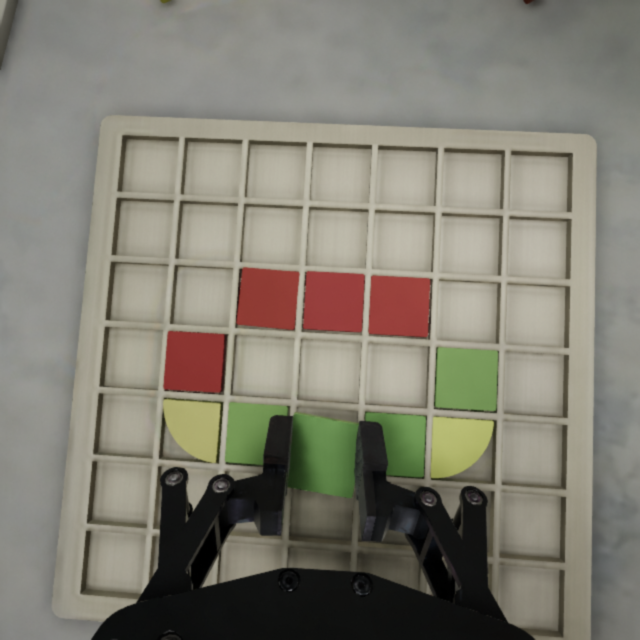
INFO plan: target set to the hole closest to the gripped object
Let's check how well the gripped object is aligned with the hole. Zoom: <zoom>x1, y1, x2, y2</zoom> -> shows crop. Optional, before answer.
<zoom>240, 380, 400, 540</zoom>
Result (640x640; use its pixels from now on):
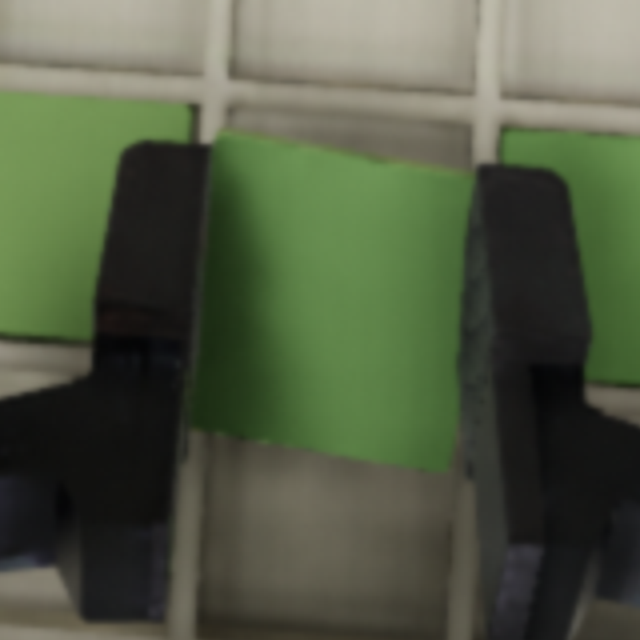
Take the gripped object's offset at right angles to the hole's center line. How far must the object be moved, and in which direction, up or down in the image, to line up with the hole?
1.5 mm down
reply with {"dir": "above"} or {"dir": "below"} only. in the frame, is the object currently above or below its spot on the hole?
{"dir": "above"}
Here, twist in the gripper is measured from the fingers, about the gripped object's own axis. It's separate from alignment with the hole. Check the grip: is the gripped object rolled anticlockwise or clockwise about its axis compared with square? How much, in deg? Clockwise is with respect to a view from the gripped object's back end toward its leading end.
6 degrees clockwise
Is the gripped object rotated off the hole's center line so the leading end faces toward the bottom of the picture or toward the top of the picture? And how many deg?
1 degree down
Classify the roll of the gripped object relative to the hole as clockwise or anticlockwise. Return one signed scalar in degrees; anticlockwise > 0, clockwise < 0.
-7
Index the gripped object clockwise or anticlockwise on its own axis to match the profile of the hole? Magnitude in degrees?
7 degrees anticlockwise
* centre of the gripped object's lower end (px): x=330, y=291
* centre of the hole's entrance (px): x=342, y=240
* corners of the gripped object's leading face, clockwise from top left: x=216, y=125, x=493, y=175, x=444, y=460, x=164, y=410
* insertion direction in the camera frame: [0.04, 0.06, 1.00]
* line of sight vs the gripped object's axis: 15 degrees
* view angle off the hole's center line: 14 degrees
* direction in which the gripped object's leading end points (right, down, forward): [-0.03, 0.07, 1.00]
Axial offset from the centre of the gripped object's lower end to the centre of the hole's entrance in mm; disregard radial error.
Can't tell exactly from nearly end-on: about 12 to 31 mm. A look from the side would settle it.
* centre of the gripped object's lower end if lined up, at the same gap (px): x=336, y=309
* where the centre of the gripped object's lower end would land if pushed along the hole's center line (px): x=337, y=225
